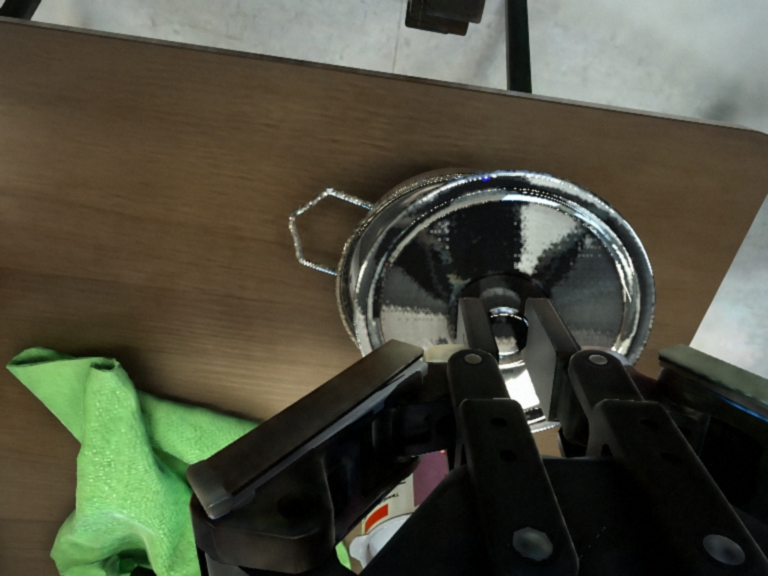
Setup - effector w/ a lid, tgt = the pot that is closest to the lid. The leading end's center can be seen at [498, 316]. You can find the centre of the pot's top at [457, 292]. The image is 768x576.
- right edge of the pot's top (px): [580, 258]
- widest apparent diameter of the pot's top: 247 px
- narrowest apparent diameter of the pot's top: 212 px
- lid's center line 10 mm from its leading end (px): [502, 330]
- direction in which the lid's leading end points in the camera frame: [0.08, -0.41, 0.91]
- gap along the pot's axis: 36.3 mm
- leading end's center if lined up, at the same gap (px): [468, 343]
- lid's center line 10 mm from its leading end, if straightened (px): [504, 333]
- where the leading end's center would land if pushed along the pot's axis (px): [482, 267]
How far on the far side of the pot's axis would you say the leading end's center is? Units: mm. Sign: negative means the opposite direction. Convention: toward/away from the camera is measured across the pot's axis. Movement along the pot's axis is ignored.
-7.9
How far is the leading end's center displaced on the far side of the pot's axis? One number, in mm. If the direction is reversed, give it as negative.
-7.9
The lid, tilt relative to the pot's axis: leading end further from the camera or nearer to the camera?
further
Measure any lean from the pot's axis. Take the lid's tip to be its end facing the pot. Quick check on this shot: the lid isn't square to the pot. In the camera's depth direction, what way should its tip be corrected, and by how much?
Toward the camera, 6°
